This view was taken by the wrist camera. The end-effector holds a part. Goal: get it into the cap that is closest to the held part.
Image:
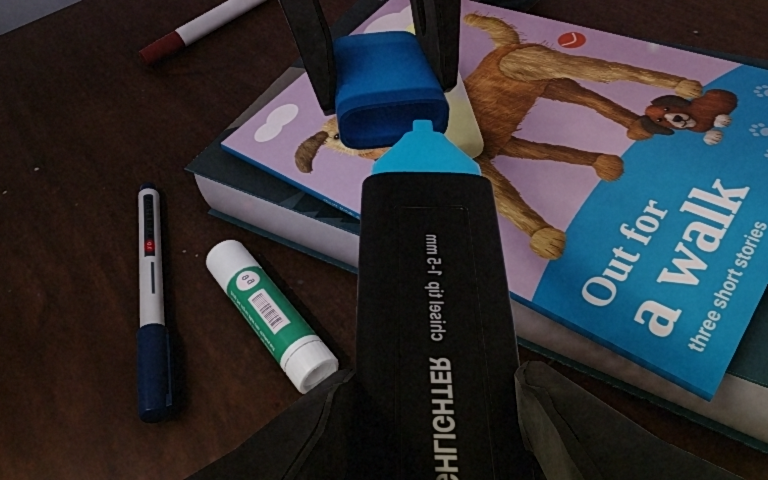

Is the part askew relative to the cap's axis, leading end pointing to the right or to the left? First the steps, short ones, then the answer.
Leading end at [422, 121]
50 mm back along its center line: [431, 291]
If it were straight, that would be at [481, 292]
The difference has a component of 47.1 px to the left
At about 5.52 px/mm, that's 47.1 / 5.52 = 8.5 mm
Its back end leans asin(8.5 / 50) = 10° that way, so its leading end points to the right
Final answer: right

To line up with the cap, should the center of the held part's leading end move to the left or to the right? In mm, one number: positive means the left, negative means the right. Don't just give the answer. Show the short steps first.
Leading end at [422, 121], cap at [394, 124]
Gap along the axis ≈ 1.2 mm
Pushed straight in, it lands at [421, 118]
Its miss has a component of 27.0 px to the right
Scale that way ≈ 4.19 px/mm
Offset = 27.0 / 4.19 = 6.4 mm
Final answer: 6.4

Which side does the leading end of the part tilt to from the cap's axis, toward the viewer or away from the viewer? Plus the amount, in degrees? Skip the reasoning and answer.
4 deg away

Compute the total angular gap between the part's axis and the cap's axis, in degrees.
11

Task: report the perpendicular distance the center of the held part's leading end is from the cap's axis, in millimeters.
6.5
